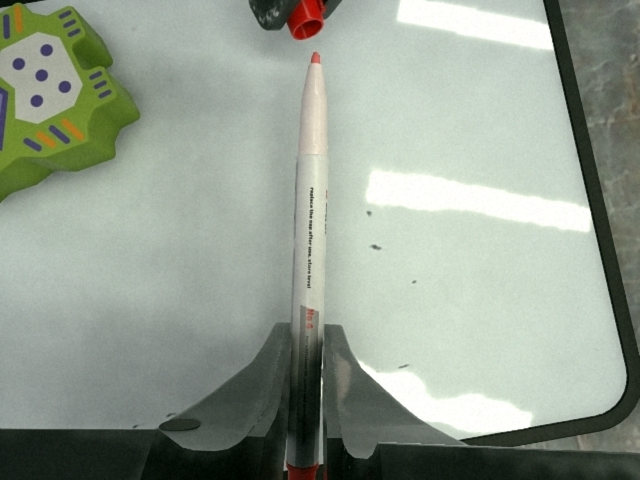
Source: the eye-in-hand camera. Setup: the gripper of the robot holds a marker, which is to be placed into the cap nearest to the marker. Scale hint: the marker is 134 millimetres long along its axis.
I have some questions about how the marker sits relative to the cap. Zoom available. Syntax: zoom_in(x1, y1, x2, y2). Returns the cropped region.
zoom_in(230, 0, 390, 160)
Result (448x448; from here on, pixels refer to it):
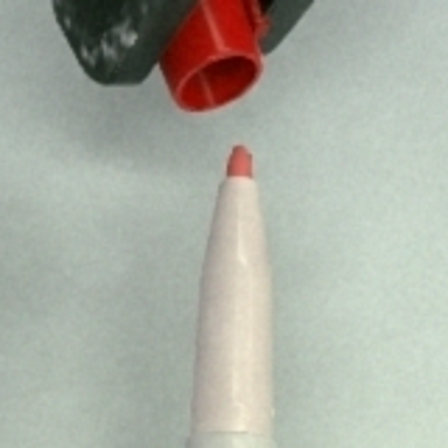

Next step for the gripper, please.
Tilt the marker's rear end 22° to the right, pivoting on its leading end. Shift the marker 3.9 mm toward the viewer. Then slide it straight in.
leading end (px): [240, 146]
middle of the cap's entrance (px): [218, 82]
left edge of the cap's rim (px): [181, 100]
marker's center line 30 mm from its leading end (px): [231, 416]
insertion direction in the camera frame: [-0.35, -0.93, 0.06]
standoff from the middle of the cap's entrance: 5.6 mm
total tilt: 23°
